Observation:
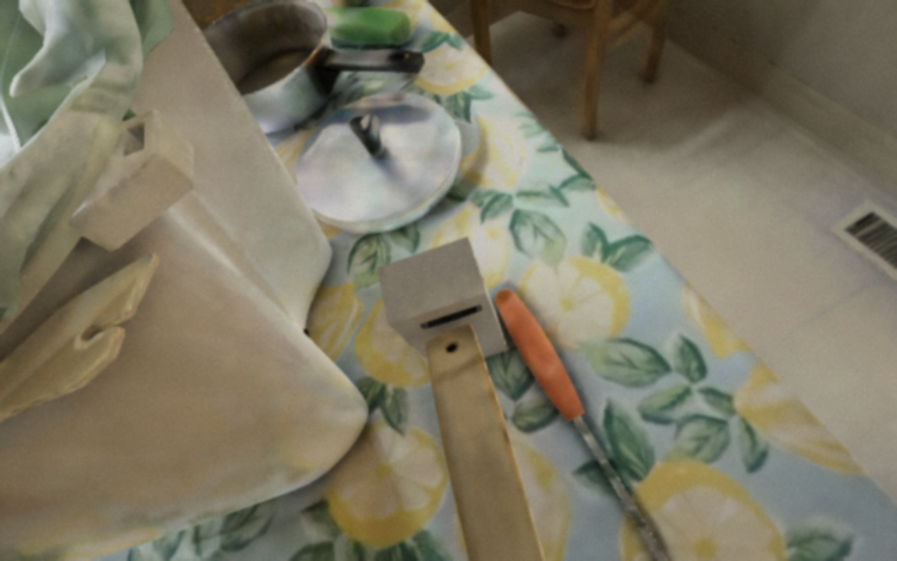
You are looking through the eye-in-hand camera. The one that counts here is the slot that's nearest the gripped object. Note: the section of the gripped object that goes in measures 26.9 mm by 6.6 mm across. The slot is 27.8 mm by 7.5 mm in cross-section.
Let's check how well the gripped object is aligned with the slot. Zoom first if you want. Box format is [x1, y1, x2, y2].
[320, 240, 570, 490]
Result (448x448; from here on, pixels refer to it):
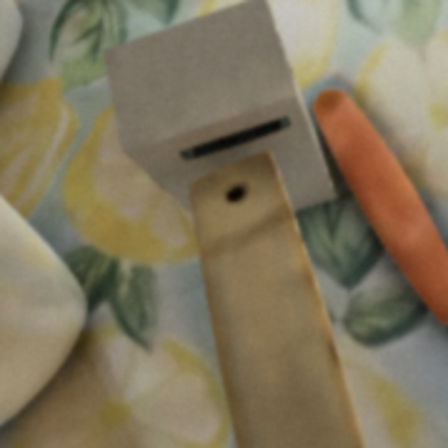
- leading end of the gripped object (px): (230, 170)
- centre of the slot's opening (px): (235, 139)
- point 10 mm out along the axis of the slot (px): (244, 171)
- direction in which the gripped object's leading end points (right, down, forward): [-0.18, -0.55, 0.81]
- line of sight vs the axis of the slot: 67°
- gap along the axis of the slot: 6.2 mm
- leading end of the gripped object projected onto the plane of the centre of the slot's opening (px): (225, 151)
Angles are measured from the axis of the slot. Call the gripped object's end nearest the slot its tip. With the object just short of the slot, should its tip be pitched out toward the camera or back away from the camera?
Out toward the camera
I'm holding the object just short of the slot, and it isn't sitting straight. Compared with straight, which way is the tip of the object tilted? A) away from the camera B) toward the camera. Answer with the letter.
A
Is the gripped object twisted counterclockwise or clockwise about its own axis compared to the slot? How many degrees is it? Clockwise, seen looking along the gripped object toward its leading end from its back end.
counterclockwise, 2°
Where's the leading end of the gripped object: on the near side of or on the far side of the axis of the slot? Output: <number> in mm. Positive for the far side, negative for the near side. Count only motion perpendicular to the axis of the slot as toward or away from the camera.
6.8
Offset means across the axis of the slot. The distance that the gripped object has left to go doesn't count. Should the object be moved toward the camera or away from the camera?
toward the camera
